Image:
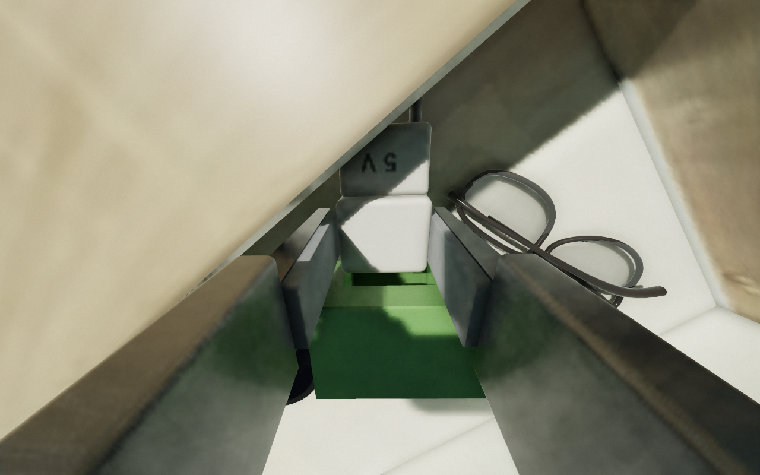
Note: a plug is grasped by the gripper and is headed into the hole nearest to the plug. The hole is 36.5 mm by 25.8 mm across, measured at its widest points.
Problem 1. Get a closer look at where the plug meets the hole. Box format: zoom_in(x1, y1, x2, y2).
zoom_in(280, 100, 520, 340)
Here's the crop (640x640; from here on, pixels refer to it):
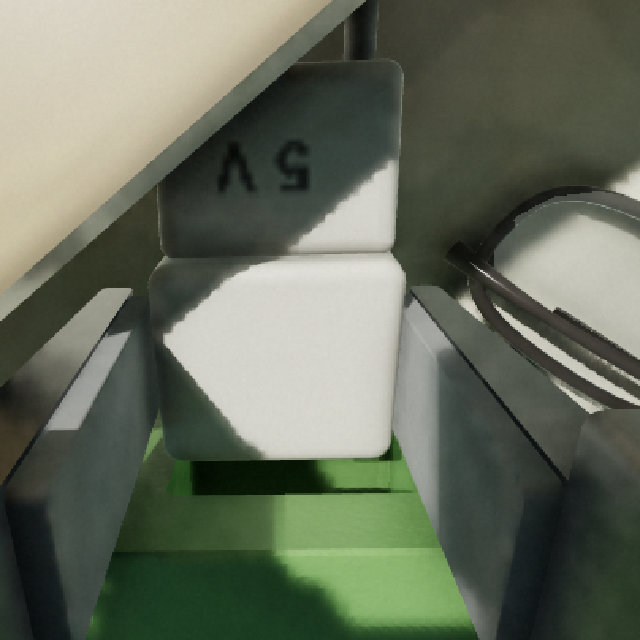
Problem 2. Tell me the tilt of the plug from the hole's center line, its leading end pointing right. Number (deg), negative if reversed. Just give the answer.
0.5
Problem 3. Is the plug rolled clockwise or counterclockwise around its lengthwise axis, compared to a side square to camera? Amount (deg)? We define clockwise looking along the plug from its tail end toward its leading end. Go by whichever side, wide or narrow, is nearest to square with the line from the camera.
clockwise, 0.9°
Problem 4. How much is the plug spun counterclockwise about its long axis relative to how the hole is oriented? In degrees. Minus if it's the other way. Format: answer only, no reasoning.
-0.8
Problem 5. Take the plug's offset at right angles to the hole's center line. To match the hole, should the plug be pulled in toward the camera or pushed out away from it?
Pulled in
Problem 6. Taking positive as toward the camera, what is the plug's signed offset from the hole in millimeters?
-2.9 mm
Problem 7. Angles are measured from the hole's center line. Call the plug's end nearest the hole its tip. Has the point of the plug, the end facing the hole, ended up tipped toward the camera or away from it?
Away from it
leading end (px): (277, 425)
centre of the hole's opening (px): (292, 453)
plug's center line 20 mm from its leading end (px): (274, 308)
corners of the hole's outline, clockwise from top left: (188, 423), (392, 420), (427, 492), (163, 495)
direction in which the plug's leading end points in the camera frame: [0.03, 0.91, 0.41]
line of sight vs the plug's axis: 60.2°
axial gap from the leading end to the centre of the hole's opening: 3.5 mm
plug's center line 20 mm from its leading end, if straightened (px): (276, 304)
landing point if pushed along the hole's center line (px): (277, 445)
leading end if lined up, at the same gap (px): (292, 433)
